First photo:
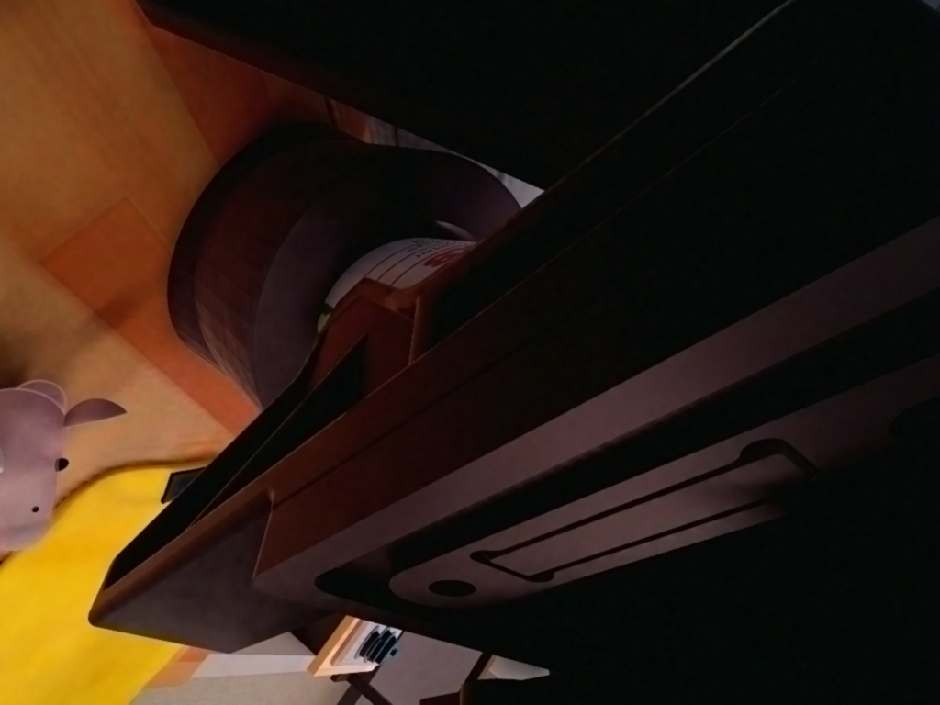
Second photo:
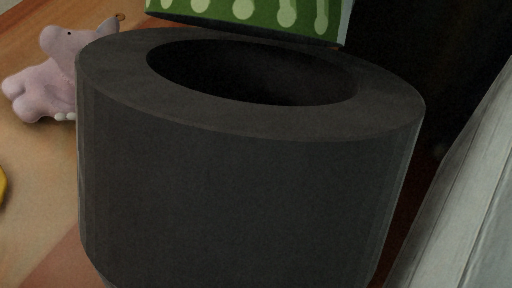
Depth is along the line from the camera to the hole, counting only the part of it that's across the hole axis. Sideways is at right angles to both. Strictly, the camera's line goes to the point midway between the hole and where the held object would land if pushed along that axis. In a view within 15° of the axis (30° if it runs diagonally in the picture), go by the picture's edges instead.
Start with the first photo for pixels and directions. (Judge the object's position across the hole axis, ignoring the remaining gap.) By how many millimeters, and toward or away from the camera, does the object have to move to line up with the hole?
5 mm away from the camera.
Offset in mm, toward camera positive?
5 mm
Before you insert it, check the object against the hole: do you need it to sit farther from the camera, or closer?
Farther
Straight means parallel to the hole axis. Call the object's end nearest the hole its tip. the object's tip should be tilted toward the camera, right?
yes
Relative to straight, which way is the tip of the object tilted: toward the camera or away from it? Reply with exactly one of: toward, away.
away
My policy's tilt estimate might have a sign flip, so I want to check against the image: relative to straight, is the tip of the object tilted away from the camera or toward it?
The tip is tilted away from the camera.
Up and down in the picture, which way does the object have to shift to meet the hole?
Up
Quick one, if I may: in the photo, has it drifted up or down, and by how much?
Down, 5 mm
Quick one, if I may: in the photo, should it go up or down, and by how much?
Up, 5 mm
